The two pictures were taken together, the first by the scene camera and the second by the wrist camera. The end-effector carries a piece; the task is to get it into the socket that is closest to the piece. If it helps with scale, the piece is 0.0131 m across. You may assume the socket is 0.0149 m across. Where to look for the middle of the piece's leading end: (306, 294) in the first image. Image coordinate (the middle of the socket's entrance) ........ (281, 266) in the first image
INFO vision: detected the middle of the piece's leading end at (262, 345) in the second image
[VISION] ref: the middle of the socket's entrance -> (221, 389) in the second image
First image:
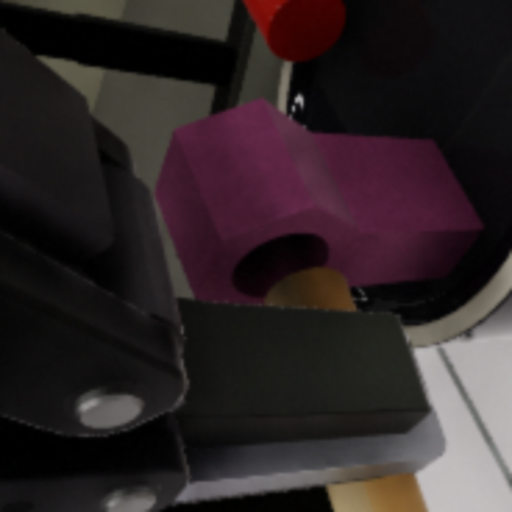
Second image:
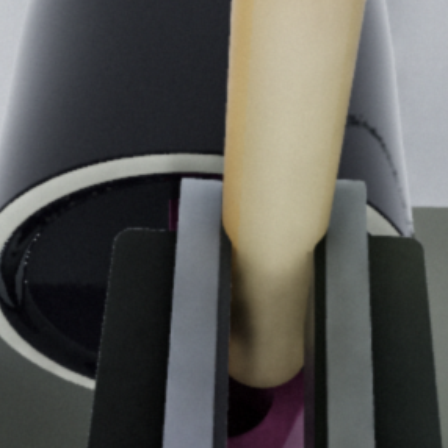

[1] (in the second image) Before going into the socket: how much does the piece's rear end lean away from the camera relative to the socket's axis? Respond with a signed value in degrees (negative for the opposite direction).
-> -5
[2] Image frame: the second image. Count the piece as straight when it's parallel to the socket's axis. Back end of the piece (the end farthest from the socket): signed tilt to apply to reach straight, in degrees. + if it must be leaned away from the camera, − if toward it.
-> 5°
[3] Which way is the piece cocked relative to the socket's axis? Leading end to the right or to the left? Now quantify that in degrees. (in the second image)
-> Left, 1 degree
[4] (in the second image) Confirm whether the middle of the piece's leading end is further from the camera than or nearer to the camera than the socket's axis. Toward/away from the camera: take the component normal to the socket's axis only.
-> Further
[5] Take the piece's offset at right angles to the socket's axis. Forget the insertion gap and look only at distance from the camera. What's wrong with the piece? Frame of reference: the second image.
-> Too far from the camera.
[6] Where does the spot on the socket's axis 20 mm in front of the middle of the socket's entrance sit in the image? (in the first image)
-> (333, 382)
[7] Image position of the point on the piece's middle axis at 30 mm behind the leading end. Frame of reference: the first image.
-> (366, 468)
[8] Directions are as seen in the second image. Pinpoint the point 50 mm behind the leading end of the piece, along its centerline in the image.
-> (285, 123)
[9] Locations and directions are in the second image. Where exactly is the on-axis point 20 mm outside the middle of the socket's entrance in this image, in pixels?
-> (221, 311)
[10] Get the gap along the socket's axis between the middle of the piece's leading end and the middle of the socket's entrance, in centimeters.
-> 0.10 cm
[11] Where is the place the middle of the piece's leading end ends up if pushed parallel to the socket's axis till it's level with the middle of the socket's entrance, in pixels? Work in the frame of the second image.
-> (261, 349)
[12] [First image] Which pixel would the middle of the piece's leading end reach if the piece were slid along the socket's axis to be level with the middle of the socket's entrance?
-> (303, 288)
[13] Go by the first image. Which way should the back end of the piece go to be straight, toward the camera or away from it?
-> Away from the camera, by 3°.
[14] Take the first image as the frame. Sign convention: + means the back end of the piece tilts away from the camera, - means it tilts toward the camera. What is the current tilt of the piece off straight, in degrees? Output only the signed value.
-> -3
